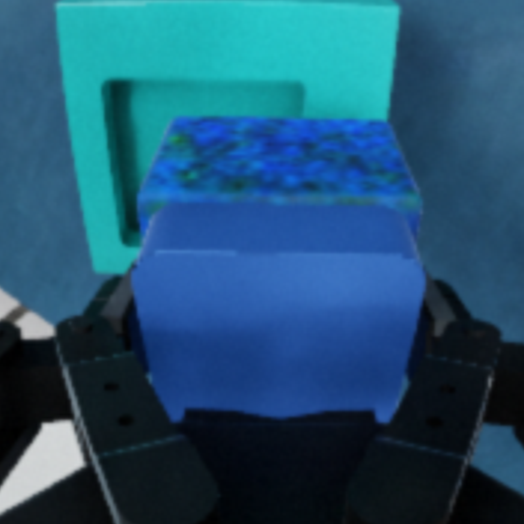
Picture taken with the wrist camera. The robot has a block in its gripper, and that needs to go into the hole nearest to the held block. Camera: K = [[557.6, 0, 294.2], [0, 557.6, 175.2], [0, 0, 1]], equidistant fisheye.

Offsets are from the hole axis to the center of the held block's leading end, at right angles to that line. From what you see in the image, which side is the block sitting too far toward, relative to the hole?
The right

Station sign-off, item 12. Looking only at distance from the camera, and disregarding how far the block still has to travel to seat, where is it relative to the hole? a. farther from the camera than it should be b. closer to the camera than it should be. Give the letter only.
a

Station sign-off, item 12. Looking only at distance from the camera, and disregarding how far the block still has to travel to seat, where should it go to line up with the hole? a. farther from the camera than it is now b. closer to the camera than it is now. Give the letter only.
b

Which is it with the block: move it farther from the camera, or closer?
Move it closer to the camera, 2.4 mm.
